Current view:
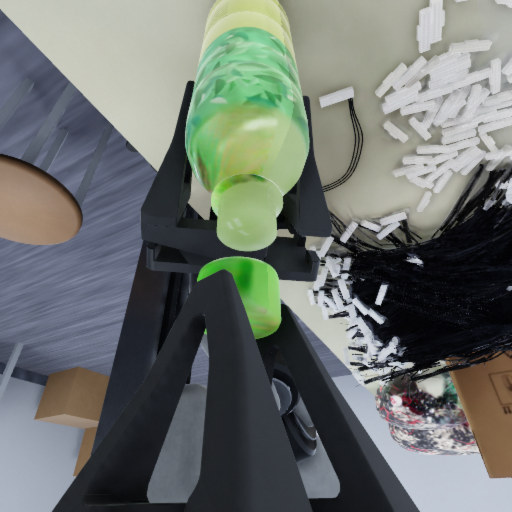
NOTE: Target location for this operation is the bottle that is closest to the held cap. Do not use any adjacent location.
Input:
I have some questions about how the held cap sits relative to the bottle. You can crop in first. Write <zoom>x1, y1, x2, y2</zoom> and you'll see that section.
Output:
<zoom>180, 210, 310, 340</zoom>
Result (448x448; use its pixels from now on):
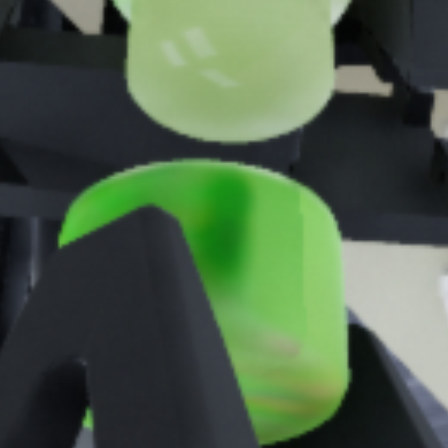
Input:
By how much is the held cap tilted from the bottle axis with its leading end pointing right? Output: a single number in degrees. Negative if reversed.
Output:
0
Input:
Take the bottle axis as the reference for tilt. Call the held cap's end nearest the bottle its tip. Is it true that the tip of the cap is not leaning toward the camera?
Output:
No
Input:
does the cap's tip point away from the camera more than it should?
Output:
no
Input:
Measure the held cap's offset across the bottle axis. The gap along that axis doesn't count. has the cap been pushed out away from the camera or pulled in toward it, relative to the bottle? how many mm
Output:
pushed out away from the camera, 3 mm
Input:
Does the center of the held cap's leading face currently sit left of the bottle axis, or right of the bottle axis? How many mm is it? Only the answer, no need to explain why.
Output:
3 mm left
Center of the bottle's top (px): [230, 80]
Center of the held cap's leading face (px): [201, 237]
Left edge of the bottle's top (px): [125, 77]
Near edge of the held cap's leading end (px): [201, 158]
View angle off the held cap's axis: 59 deg
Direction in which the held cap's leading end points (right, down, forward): [-0.01, -0.82, 0.57]
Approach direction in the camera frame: [-0.01, -0.80, 0.59]
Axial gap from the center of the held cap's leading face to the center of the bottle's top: 20 mm
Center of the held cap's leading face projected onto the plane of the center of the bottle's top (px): [205, 96]
